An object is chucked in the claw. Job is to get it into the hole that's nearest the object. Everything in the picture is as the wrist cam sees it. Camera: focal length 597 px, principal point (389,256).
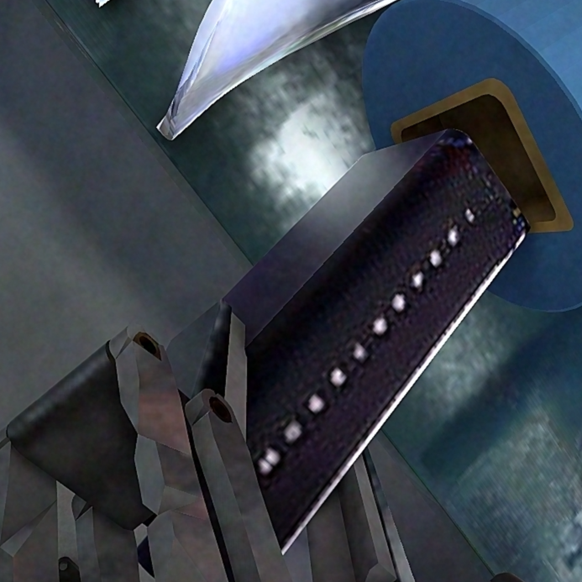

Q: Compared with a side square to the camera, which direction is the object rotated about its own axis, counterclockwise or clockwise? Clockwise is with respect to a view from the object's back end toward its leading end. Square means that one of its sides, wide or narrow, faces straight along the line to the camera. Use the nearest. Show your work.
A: Across its leading end, its midline runs from (406,140) to (472,230)
Square to the camera, that would run from (396,148) to (484,226)
So it's rolled about 22° clockwise
Final answer: Clockwise

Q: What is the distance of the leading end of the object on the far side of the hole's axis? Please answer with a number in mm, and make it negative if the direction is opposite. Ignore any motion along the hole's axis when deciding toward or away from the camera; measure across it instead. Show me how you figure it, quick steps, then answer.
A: Leading end at (440,187), hole at (468,170)
Gap along the axis ≈ 8.5 mm
Pushed straight in, it lands at (456,176)
Its miss has a component of 13.5 px away from the camera
Scale that way ≈ 1.34 px/mm
Offset = 13.5 / 1.34 = 10.1 mm
Final answer: 10.1

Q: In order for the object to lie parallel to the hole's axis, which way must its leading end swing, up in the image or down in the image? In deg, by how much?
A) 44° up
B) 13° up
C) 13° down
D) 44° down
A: C

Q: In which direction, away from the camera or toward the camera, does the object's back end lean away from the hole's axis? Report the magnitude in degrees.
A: Toward, 2°

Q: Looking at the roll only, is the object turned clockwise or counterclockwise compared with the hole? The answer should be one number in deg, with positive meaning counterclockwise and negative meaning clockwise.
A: -4
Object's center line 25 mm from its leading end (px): (403,229)
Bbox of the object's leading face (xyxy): [361, 123, 535, 233]
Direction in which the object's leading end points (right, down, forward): [0.61, -0.70, 0.38]
